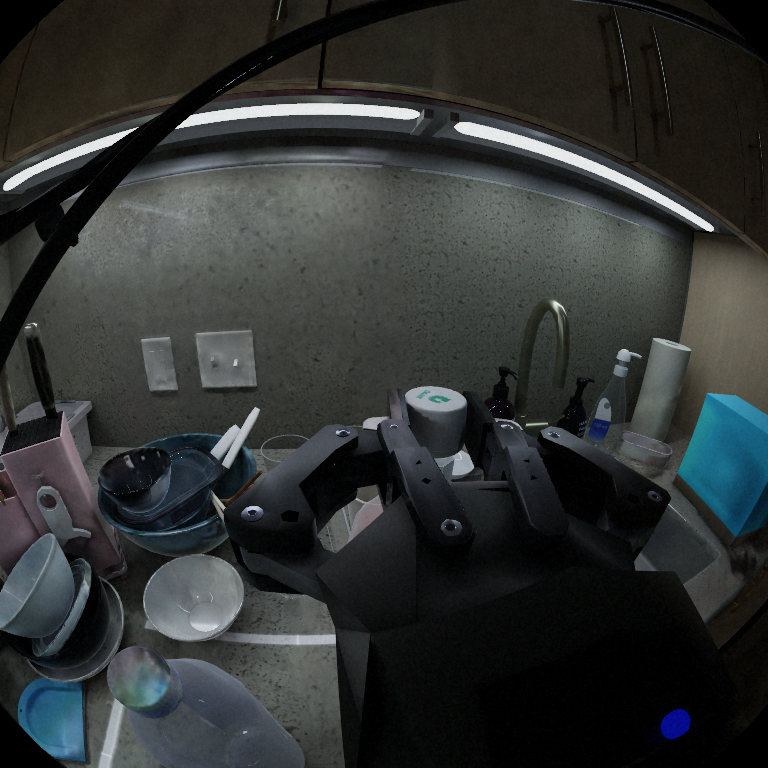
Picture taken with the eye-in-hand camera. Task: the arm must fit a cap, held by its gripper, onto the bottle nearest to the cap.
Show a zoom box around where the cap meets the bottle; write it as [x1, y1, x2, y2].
[380, 360, 520, 500]
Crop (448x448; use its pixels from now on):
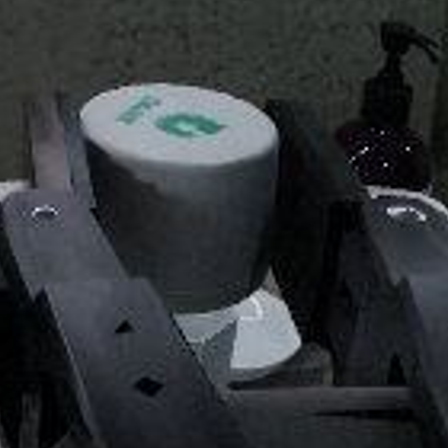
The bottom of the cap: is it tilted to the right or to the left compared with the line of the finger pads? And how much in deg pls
0 deg
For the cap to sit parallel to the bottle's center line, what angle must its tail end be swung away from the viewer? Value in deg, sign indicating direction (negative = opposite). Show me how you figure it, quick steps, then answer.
Bottom at (163, 257)
20 mm back along its center line: (176, 140)
If it were straight, that would be at (176, 139)
The difference has a component of 1.0 px toward the viewer
At about 2.76 px/mm, that's 1.0 / 2.76 = 0.4 mm
Its tail end leans asin(0.4 / 20) = 1° that way, so its bottom points away from the viewer
=> 1
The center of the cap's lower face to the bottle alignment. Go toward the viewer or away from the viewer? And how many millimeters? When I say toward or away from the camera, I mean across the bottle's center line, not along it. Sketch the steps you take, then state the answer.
Bottom at (163, 257), bottle at (161, 300)
Gap along the axis ≈ 15.6 mm
Pushed straight on, it lands at (153, 340)
Its miss has a component of 39.7 px toward the viewer
Scale that way ≈ 3.28 px/mm
Offset = 39.7 / 3.28 = 12.1 mm
=> Away, 12.1 mm
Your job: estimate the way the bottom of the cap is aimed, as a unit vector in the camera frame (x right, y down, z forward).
[-0.04, 0.92, 0.38]
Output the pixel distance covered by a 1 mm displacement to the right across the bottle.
5.8
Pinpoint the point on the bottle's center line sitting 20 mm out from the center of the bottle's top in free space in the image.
(173, 197)
